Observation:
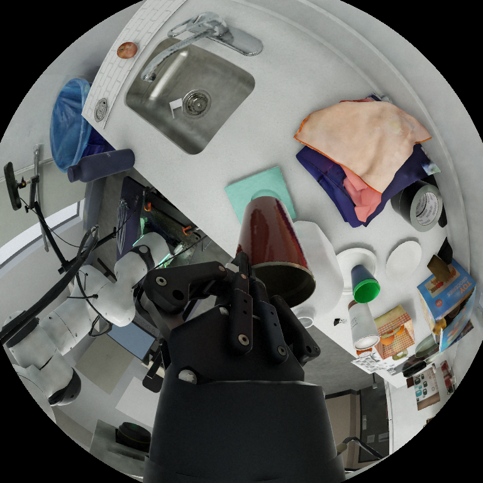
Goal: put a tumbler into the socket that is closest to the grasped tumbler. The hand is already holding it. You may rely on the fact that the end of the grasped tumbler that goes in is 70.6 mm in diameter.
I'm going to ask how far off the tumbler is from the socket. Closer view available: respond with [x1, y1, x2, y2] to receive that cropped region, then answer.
[180, 130, 360, 310]
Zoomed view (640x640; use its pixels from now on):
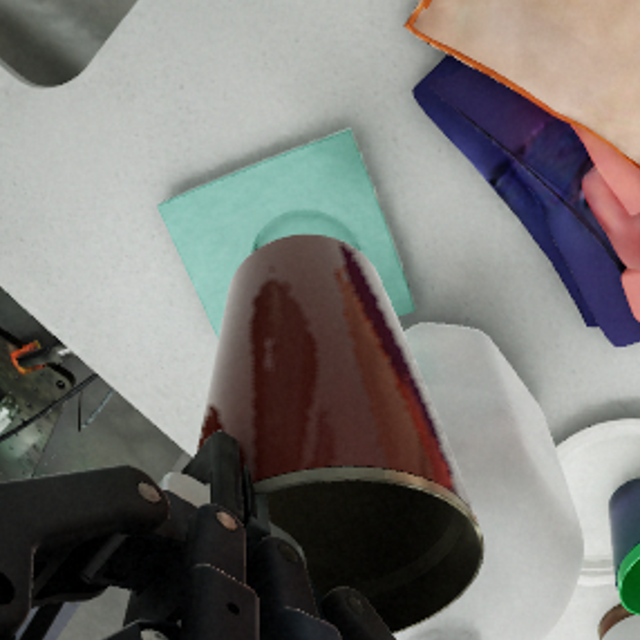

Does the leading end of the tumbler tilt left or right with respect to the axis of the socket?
Left

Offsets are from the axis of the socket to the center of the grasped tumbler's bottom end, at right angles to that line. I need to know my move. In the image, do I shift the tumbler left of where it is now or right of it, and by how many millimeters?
Left of it, 6.3 mm

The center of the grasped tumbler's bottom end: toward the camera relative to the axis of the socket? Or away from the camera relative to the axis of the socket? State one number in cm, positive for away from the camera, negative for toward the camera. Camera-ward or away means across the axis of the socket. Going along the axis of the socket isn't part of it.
-3.15

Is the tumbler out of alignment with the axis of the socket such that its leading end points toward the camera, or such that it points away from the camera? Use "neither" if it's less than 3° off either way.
Toward

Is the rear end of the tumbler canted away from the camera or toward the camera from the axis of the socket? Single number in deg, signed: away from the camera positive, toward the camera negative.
9

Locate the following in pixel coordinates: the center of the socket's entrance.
(306, 265)

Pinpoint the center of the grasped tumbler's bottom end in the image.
(305, 301)

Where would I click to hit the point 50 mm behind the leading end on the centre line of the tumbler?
(313, 373)

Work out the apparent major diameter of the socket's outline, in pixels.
114 px

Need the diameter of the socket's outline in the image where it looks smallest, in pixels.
107 px

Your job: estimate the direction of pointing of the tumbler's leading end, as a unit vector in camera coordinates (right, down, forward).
[0.05, -0.66, 0.75]

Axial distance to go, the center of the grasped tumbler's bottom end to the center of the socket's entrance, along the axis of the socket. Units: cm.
Unclear at this size: probably 11.50 to 15.90 cm. A closer look would help.

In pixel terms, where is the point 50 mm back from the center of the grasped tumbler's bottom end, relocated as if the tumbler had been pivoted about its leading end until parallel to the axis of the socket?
(288, 347)

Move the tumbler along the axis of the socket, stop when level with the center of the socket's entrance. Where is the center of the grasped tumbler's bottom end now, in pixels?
(331, 226)
